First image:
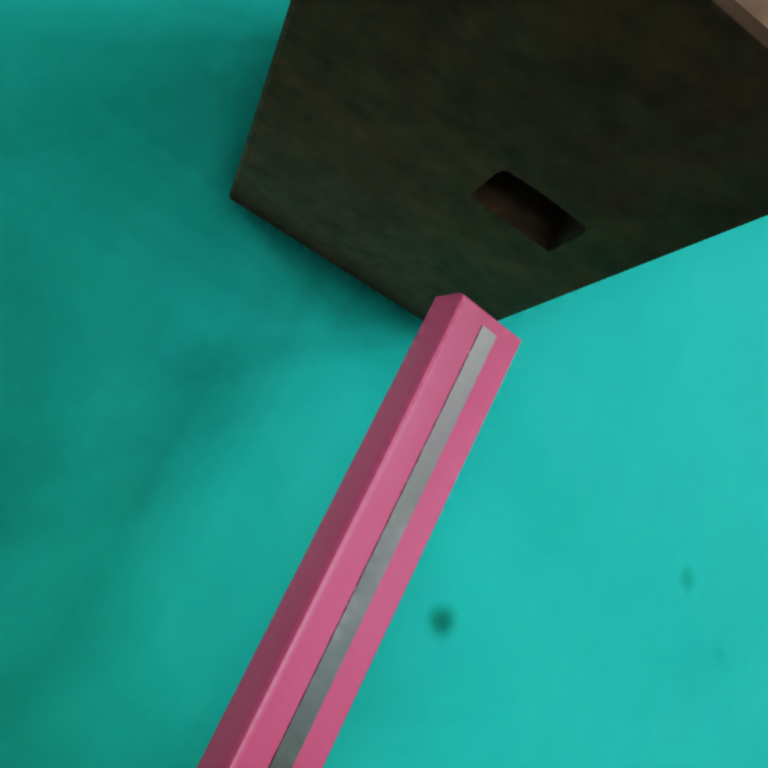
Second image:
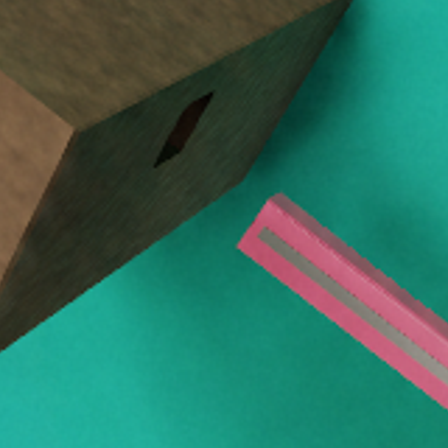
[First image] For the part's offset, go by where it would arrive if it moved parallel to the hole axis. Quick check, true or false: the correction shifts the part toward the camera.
False
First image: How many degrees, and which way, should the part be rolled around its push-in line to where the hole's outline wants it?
12° counterclockwise.
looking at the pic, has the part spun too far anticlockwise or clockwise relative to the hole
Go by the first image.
clockwise
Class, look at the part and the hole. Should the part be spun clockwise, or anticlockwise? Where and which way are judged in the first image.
anticlockwise
